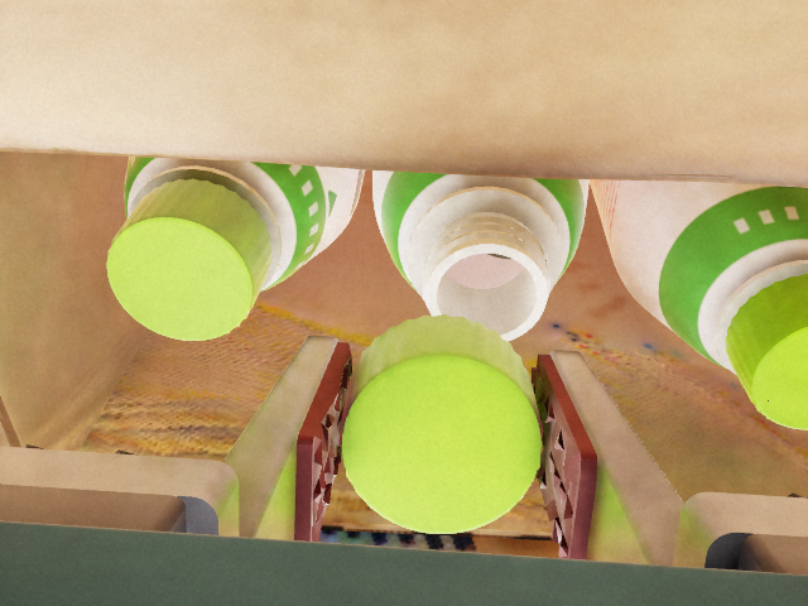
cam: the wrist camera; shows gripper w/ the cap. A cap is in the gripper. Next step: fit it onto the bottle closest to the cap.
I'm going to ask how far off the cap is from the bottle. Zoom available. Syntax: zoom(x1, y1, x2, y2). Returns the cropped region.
zoom(270, 176, 700, 606)
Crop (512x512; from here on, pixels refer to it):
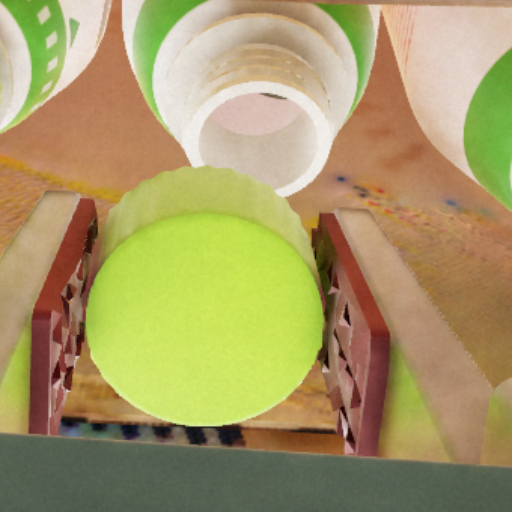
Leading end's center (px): (201, 270)
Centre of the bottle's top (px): (258, 144)
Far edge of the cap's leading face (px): (206, 368)
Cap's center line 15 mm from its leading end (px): (203, 320)
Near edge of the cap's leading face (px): (197, 164)
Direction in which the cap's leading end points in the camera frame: [0.03, -0.30, 0.95]
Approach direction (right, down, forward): [0.06, -0.55, 0.83]
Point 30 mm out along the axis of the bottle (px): (265, 256)
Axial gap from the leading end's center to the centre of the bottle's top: 34 mm
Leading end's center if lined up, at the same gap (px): (266, 272)
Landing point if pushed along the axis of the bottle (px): (205, 142)
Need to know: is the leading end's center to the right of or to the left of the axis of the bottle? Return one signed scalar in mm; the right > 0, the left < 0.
-9
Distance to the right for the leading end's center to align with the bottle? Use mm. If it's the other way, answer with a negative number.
9
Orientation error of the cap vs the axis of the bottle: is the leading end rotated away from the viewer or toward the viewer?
Away
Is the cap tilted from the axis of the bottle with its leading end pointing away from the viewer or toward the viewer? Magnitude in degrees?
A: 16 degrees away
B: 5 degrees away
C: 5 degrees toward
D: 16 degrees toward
A
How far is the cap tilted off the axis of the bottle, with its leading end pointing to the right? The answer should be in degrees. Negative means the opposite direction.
-2
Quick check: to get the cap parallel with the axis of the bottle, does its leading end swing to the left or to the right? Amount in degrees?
Right, 2 degrees
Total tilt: 16 degrees
